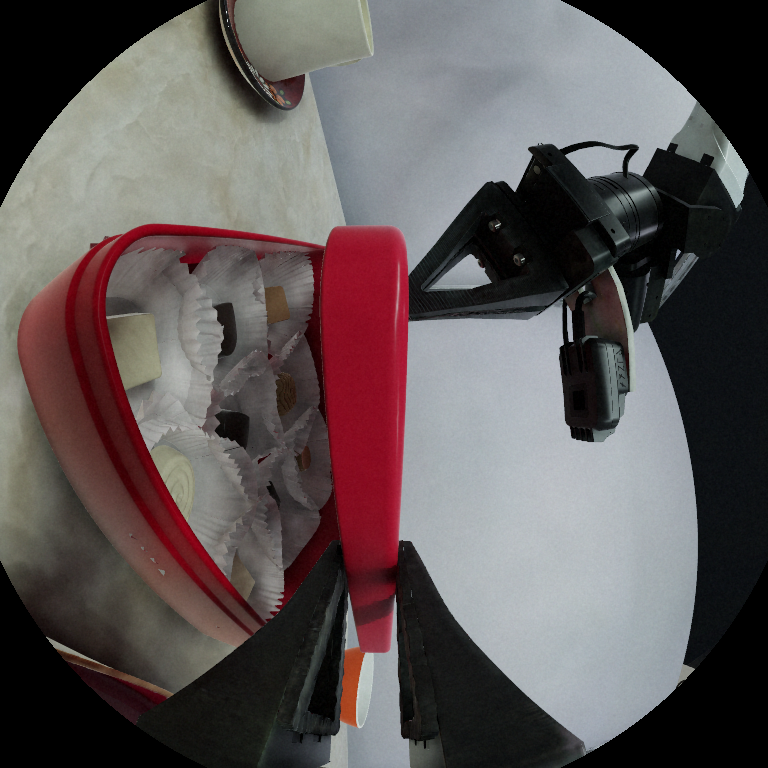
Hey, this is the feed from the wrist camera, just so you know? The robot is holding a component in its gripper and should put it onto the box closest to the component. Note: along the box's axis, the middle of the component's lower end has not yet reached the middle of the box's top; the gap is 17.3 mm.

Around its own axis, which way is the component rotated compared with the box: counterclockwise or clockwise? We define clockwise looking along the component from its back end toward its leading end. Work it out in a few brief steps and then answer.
Across its leading end, its midline runs from [361, 254] to [367, 539]
Matched to the box, that would run from [360, 254] to [367, 536]
So it's rolled about 2° clockwise
Answer: Clockwise

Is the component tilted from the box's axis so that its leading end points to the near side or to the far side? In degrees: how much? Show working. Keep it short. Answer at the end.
If it were straight, the component would be seen about 80° from end-on
It's seen about 86° from end-on
Its back end leans 86 - 80 = 6° to the far side, so its leading end points to the near side
Answer: Near side, 6 degrees

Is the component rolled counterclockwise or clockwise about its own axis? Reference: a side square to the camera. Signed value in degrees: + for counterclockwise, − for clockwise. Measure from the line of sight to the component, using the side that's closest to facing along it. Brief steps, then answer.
Across its leading end, its midline runs from [361, 254] to [367, 539]
Square to the camera, that would run from [366, 280] to [364, 584]
So it's rolled about 30° counterclockwise
Answer: 30

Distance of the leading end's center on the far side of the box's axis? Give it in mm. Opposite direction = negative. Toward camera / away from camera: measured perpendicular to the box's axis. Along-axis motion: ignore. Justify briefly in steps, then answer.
Leading end at [363, 432], box at [321, 433]
Gap along the axis ≈ 17.3 mm
Pushed straight on, it lands at [333, 432]
Its miss has a component of 12.3 px to the far side
Scale that way ≈ 0.56 px/mm
Offset = 12.3 / 0.56 = 22.0 mm
Answer: 22.0
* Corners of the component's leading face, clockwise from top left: [317, 207], [370, 264], [371, 466], [361, 660]
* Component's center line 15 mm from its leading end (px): [390, 432]
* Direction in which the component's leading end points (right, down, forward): [-1.00, -0.01, 0.00]
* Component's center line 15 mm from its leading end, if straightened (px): [390, 432]
